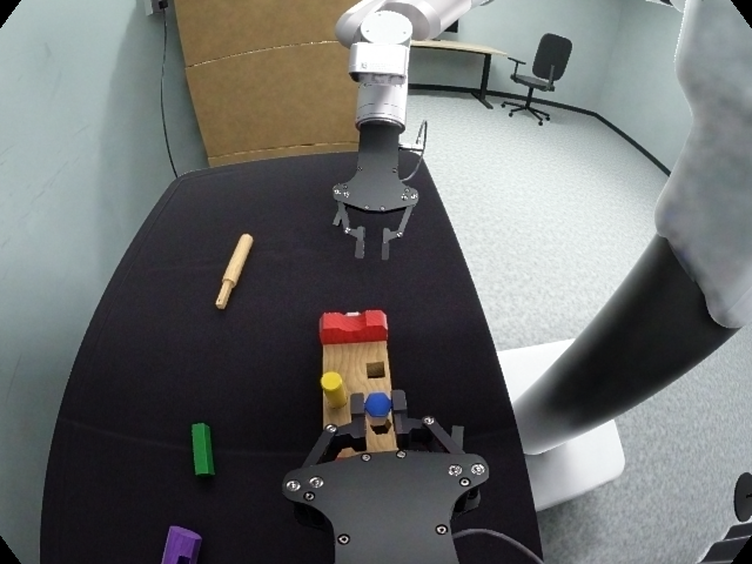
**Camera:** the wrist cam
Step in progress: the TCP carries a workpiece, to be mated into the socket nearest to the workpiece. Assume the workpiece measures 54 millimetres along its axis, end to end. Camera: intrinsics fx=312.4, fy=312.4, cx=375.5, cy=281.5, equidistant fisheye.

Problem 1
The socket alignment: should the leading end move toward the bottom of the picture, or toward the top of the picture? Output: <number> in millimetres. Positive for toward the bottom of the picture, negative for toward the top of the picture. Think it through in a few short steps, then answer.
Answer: Leading end at [377, 416], socket at [380, 425]
Gap along the axis ≈ 20.4 mm
Pushed straight in, it lands at [377, 422]
Its miss has a component of 2.2 px toward the top of the picture
Scale that way ≈ 1.17 px/mm
Offset = 2.2 / 1.17 = 1.9 mm
=> +1.9
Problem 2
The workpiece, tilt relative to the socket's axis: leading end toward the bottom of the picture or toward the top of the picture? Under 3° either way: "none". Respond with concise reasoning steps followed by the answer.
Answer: Leading end at [377, 416]
50 mm back along its center line: [377, 405]
If it were straight, that would be at [377, 393]
The difference has a component of 11.9 px toward the bottom of the picture
At about 1.54 px/mm, that's 11.9 / 1.54 = 7.7 mm
Its top leans asin(7.7 / 50) = 9° that way, so its leading end points toward the top of the picture
=> up
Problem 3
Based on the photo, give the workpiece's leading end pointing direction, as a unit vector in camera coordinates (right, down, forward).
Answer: [0.00, 0.53, 0.85]
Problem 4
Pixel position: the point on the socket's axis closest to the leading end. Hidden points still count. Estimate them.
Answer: [381, 418]
